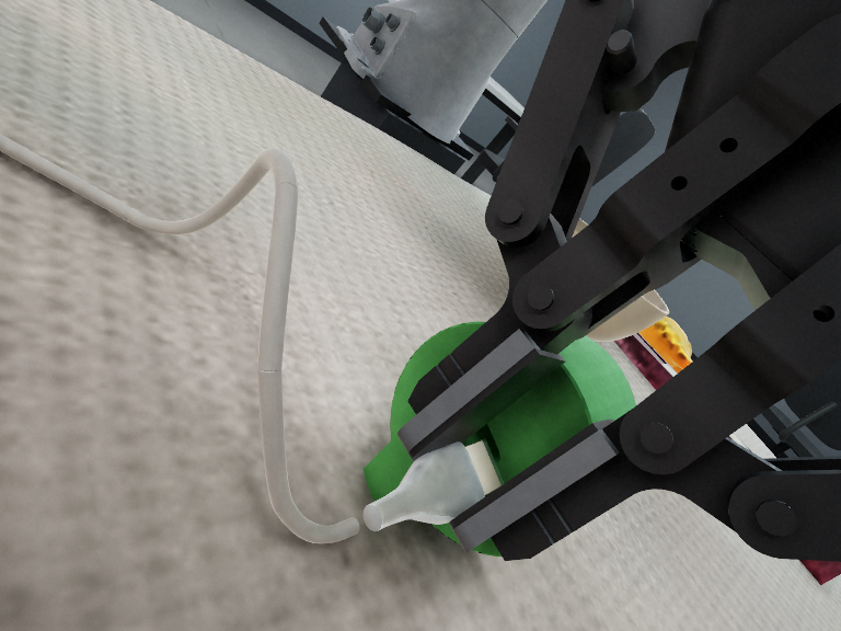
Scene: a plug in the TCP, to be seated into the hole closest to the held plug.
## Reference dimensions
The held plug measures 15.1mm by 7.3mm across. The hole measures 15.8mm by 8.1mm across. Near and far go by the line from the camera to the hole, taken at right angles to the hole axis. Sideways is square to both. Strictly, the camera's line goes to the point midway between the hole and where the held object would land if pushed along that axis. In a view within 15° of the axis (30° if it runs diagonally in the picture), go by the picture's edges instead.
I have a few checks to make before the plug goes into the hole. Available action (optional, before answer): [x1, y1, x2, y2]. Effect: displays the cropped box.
[320, 290, 580, 550]
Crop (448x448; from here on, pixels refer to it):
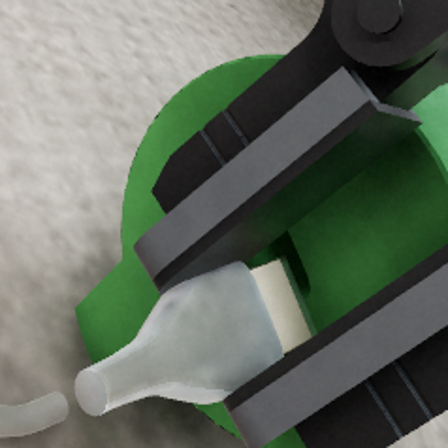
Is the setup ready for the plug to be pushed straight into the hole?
Not yet. Shift the plug 7 mm toward the top of the picture and 2 mm away from the viewer. Then slide it straight in.
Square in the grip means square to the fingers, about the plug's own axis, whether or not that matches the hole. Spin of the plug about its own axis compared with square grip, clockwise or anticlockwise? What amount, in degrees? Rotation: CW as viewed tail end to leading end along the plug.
14° clockwise
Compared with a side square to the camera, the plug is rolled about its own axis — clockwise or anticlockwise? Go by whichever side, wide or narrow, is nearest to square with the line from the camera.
Clockwise
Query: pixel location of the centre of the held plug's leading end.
[294, 297]
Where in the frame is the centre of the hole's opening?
[272, 253]
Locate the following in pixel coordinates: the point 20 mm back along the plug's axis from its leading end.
[217, 333]
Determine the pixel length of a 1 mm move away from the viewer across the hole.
5.6
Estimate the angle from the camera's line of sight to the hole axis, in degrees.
31
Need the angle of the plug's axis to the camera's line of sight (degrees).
33
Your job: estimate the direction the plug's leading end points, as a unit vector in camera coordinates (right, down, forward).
[0.60, 0.00, 0.80]
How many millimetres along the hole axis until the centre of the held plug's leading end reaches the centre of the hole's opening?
2 mm
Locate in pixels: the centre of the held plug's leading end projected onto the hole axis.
[265, 255]
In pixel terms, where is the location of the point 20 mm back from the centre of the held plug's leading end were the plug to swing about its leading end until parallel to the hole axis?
[220, 330]
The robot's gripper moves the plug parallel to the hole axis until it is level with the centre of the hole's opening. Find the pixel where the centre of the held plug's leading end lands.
[301, 294]
